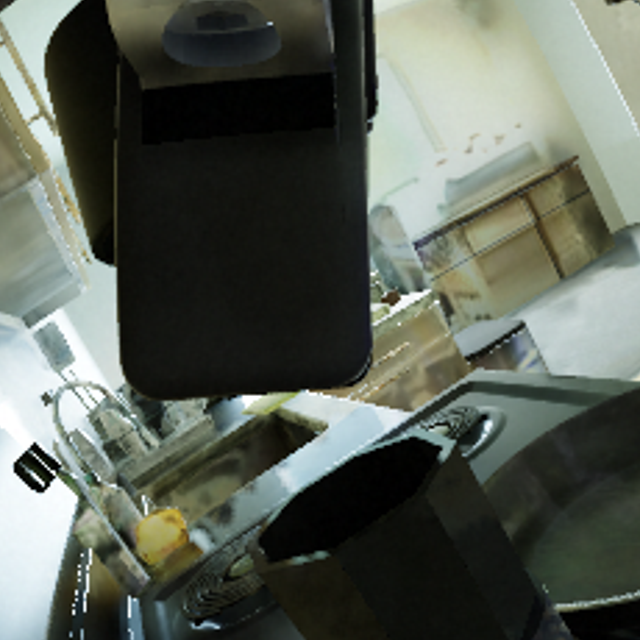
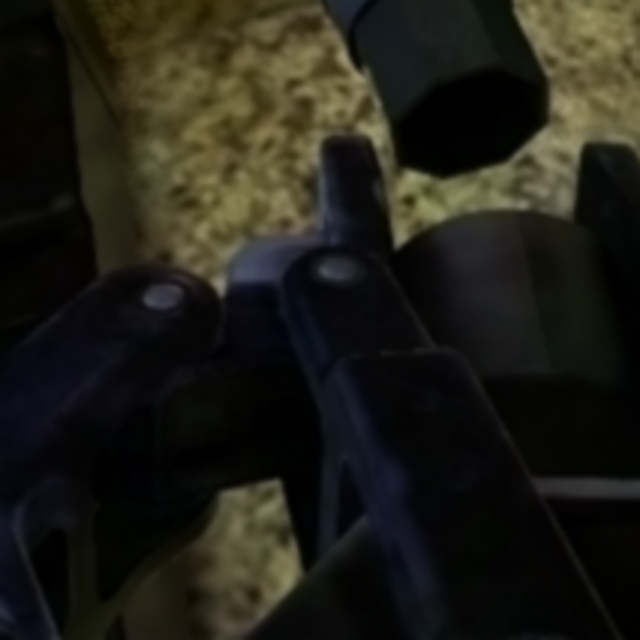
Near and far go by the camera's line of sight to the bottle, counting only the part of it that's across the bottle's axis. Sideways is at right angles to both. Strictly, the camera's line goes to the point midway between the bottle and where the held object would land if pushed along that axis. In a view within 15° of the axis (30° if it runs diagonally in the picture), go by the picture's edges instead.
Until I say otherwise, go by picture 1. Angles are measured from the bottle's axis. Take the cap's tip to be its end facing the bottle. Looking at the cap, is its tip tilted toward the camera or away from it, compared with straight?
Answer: toward

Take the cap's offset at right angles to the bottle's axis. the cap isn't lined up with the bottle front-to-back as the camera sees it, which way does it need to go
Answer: forward, toward the camera

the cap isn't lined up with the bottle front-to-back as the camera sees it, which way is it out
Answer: back, away from the camera

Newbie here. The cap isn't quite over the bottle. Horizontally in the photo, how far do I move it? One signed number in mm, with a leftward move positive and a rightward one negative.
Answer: +5.0 mm

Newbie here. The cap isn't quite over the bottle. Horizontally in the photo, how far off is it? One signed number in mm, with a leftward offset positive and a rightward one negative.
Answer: -5.0 mm

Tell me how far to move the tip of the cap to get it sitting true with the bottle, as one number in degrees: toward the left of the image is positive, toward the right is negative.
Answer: -10.9°

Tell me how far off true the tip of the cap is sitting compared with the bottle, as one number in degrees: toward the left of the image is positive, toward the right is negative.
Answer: 10.9°

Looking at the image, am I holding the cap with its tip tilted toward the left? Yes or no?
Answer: Yes
